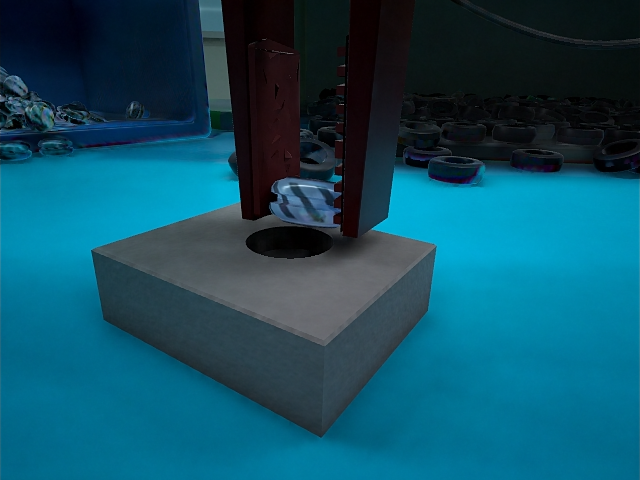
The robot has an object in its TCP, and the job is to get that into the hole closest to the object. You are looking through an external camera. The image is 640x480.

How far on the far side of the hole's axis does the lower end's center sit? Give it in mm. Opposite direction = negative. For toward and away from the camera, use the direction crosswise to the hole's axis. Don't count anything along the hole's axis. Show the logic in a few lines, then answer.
Lower end at (309, 224), hole at (289, 240)
Gap along the axis ≈ 4.3 mm
Pushed straight in, it lands at (308, 238)
Its miss has a component of 2.1 px farther from the camera
Scale that way ≈ 1.33 px/mm
Offset = 2.1 / 1.33 = 1.6 mm
Answer: 1.6

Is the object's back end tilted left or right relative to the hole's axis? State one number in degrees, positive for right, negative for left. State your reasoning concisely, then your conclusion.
Lower end at (309, 224)
10 mm back along its center line: (313, 187)
If it were straight, that would be at (309, 188)
The difference has a component of 4.3 px right
At about 3.75 px/mm, that's 4.3 / 3.75 = 1.1 mm
Its back end leans asin(1.1 / 10) = 6° that way, so its lower end points left
Answer: 6

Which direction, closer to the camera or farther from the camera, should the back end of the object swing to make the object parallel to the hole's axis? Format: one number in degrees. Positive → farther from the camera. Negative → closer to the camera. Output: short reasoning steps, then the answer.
Lower end at (309, 224)
10 mm back along its center line: (313, 187)
If it were straight, that would be at (309, 188)
The difference has a component of 2.4 px farther from the camera
At about 0.95 px/mm, that's 2.4 / 0.95 = 2.5 mm
Its back end leans asin(2.5 / 10) = 14° that way, so its lower end points closer to the camera
Answer: -14
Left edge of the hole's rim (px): (245, 240)
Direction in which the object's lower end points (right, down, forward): [-0.13, 0.99, 0.11]
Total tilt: 16°
